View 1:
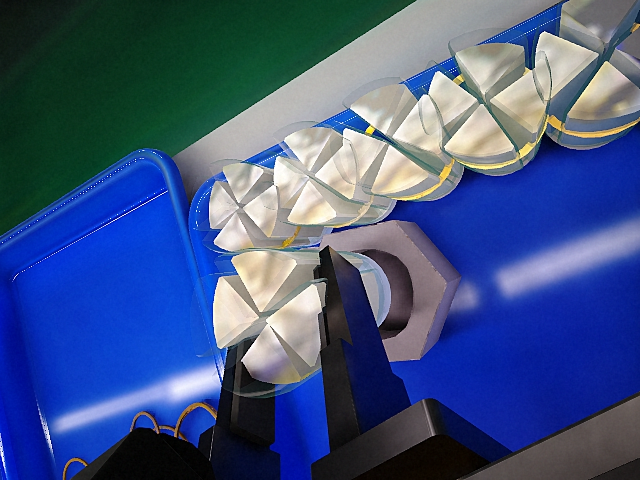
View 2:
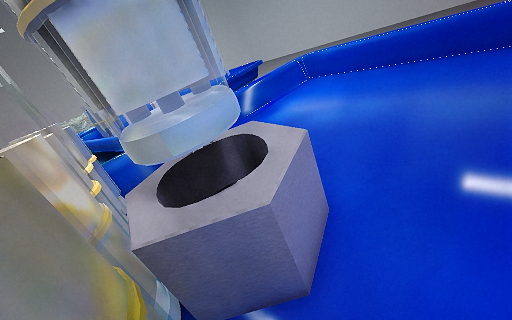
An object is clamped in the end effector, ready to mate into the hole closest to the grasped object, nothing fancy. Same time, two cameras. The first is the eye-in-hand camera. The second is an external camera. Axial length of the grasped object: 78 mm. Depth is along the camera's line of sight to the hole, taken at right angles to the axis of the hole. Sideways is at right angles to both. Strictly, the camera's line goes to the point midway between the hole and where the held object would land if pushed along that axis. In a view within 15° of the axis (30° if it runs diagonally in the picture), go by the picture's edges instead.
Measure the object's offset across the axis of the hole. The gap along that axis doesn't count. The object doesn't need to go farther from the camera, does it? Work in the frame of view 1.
No, it doesn't.
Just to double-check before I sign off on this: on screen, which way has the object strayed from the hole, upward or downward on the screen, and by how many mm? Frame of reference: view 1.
Upward, 2.4 mm
